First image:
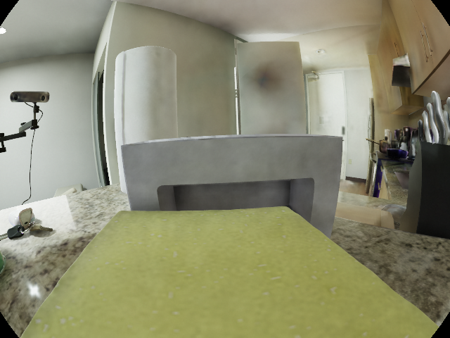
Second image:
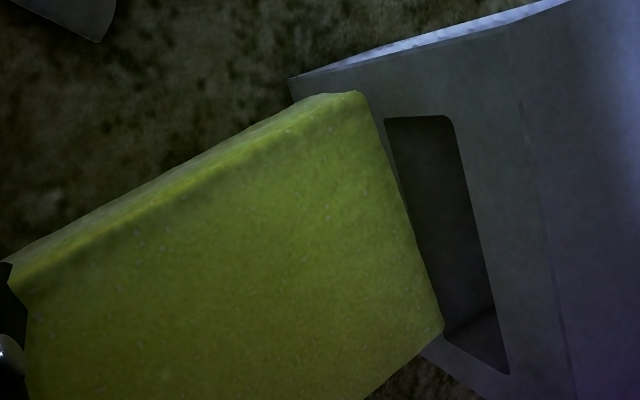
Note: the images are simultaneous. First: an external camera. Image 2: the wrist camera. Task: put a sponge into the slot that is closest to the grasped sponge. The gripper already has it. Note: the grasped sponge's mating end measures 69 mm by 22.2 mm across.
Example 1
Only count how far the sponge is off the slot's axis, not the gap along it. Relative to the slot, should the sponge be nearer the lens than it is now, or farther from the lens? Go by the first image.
Nearer
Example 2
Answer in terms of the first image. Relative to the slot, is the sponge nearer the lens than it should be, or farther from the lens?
Farther
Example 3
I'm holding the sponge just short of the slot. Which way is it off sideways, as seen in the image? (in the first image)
Left.
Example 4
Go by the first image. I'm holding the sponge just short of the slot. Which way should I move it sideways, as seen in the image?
Right.
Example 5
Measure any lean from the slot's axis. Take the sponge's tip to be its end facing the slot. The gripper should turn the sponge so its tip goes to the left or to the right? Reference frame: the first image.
So the tip goes to the right.
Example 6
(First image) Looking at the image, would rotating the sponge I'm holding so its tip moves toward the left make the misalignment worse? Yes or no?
Yes
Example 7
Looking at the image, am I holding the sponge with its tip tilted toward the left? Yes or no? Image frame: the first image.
Yes
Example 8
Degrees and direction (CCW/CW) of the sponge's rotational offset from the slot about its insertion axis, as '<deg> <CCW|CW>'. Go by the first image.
3 CW
